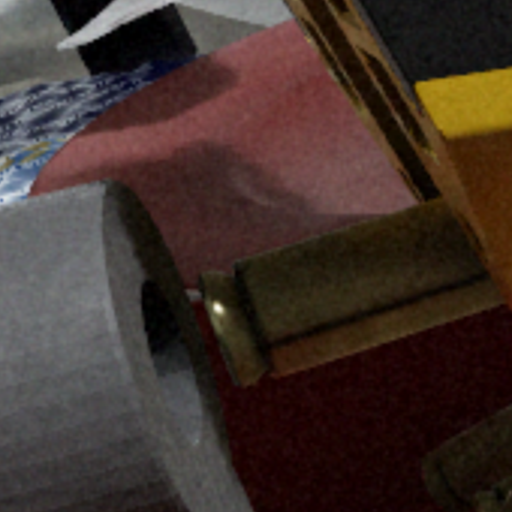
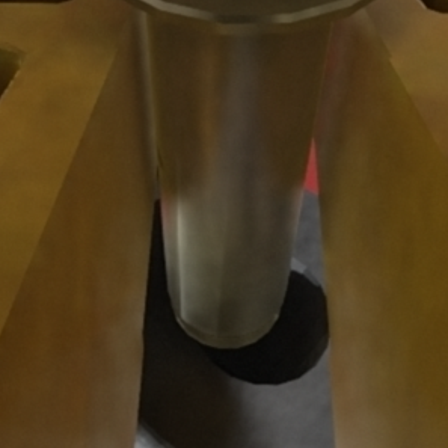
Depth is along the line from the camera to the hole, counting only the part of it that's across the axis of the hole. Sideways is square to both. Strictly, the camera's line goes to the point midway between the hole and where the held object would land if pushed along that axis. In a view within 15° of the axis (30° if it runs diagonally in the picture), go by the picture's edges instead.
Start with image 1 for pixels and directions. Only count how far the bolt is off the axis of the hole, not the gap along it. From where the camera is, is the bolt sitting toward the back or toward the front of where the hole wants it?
back
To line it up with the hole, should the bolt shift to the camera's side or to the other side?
the camera's side
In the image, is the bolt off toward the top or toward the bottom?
Top
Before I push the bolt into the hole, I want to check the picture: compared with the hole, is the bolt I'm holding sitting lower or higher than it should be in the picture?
higher
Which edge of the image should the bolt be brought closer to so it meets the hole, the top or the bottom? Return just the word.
bottom
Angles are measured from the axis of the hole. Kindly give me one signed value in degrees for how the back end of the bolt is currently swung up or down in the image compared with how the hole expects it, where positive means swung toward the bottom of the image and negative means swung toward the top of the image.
-3°
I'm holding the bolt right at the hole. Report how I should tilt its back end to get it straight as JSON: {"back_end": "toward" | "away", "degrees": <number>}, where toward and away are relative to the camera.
{"back_end": "toward", "degrees": 11}
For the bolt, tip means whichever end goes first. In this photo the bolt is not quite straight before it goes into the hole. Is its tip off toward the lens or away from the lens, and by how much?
Toward the lens, 11°
